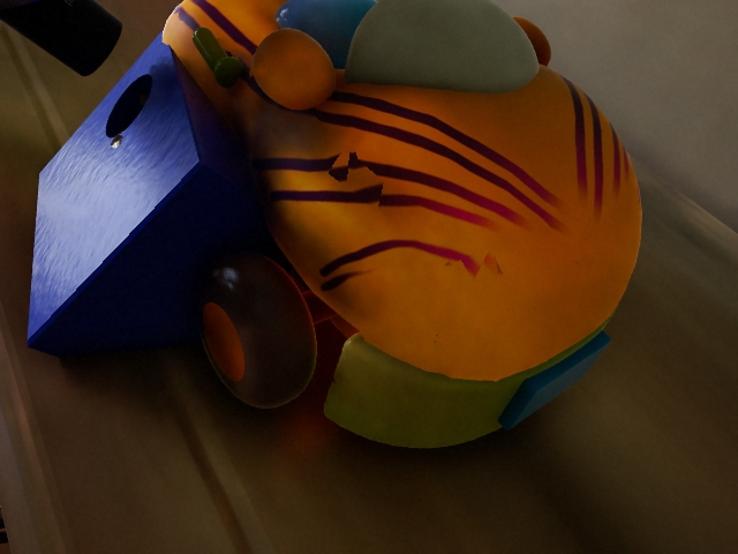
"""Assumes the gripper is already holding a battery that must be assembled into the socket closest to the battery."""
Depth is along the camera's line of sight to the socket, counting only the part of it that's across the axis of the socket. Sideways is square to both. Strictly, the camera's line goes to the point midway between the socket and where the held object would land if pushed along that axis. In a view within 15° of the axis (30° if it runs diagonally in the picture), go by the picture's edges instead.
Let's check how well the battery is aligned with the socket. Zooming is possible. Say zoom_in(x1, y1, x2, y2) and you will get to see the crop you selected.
zoom_in(10, 0, 200, 190)
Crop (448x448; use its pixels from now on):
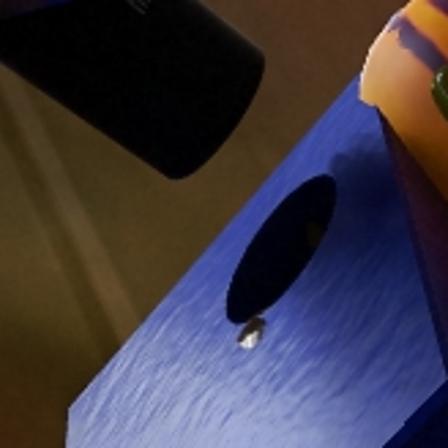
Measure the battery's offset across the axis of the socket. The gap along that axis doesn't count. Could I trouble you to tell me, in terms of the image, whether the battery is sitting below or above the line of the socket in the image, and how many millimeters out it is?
Above, 6.5 mm
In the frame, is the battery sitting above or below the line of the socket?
Above
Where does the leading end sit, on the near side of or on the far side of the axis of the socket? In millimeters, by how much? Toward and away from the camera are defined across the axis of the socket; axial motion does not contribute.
4.4 mm to the far side
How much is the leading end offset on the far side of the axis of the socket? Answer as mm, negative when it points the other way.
4.4
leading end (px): [218, 116]
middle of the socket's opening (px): [280, 248]
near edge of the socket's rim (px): [304, 268]
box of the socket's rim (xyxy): [225, 174, 336, 324]
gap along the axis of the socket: 9.0 mm
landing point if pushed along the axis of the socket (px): [307, 181]
